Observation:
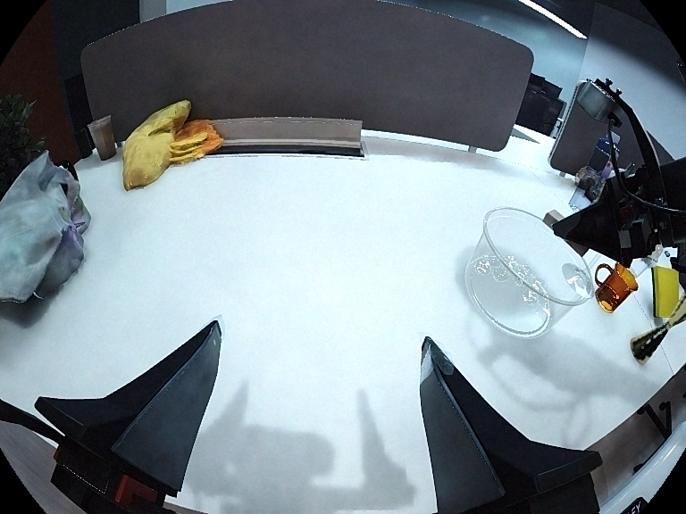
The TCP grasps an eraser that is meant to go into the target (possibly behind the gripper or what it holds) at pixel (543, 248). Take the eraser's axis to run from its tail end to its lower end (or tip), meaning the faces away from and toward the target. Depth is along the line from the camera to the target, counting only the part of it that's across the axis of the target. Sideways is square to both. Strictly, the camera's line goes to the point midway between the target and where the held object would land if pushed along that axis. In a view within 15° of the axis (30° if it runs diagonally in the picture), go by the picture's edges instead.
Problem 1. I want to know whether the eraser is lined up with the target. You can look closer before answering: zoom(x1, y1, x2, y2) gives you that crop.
zoom(400, 190, 650, 440)
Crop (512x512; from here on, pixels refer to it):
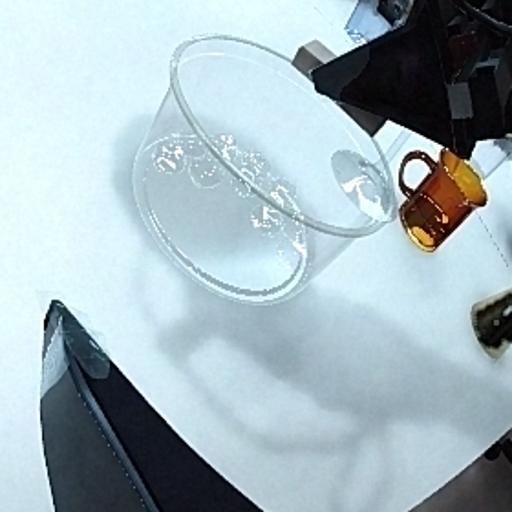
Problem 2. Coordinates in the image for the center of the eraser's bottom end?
(338, 94)
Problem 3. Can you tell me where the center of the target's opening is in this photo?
(292, 119)
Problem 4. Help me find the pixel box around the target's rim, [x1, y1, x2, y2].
[177, 37, 390, 227]
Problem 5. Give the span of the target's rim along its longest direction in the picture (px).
258
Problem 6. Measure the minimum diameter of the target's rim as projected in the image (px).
120
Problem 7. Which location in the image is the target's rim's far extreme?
(320, 80)
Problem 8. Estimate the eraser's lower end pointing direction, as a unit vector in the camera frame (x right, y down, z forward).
[-0.02, 0.70, 0.72]
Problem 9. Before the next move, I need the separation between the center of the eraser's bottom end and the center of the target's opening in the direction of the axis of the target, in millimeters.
41
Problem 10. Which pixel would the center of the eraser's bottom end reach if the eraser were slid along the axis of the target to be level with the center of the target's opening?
(295, 157)
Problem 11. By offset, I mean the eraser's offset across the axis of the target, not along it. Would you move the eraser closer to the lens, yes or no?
No
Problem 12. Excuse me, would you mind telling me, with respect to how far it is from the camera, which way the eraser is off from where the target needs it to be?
Too near the camera
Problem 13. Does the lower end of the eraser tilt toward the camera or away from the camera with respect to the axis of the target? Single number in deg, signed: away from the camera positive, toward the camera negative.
4
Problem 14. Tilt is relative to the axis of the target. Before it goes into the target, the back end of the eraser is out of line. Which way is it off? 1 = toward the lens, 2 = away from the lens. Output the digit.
1
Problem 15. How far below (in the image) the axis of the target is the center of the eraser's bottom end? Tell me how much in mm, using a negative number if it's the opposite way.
13
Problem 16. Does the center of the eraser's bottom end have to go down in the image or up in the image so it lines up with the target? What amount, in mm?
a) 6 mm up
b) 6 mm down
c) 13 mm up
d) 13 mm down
c
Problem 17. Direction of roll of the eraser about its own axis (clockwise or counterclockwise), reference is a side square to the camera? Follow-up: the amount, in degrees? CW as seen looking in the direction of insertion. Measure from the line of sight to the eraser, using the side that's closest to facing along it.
10° clockwise
